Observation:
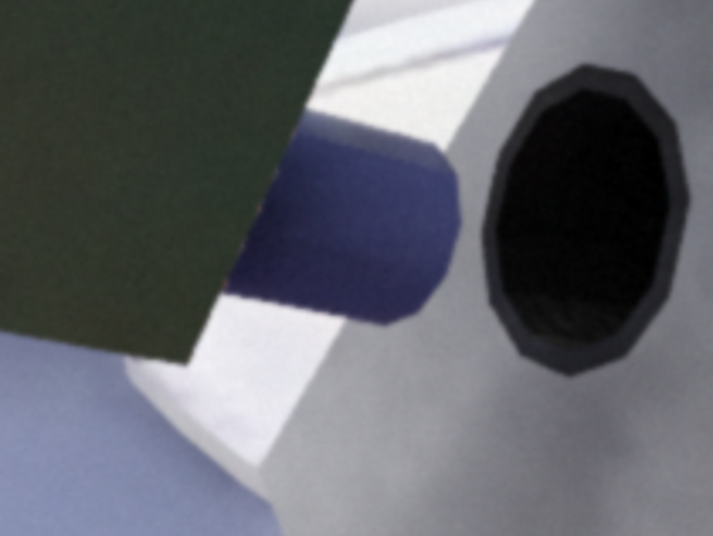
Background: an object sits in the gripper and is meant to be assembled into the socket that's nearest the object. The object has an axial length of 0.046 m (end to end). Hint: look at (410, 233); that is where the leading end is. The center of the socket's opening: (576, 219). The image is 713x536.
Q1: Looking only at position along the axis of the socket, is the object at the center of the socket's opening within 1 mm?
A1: no
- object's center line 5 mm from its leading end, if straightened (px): (338, 223)
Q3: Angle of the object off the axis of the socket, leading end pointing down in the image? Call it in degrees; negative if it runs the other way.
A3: 3.9
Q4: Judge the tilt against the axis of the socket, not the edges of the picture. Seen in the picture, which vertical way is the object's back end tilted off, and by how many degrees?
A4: Up, 3.9°
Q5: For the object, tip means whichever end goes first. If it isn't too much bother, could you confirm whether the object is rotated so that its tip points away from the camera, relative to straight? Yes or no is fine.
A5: Yes
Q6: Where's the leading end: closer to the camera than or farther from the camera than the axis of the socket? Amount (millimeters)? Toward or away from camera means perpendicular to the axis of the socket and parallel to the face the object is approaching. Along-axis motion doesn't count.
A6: closer, 3.9 mm
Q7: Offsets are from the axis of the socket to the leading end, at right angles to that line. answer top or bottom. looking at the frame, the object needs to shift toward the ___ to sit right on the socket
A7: top
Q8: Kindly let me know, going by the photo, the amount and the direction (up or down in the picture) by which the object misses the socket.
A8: Down, 2.5 mm
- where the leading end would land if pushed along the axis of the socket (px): (611, 261)
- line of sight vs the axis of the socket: 53.8 deg
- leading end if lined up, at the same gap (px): (381, 191)
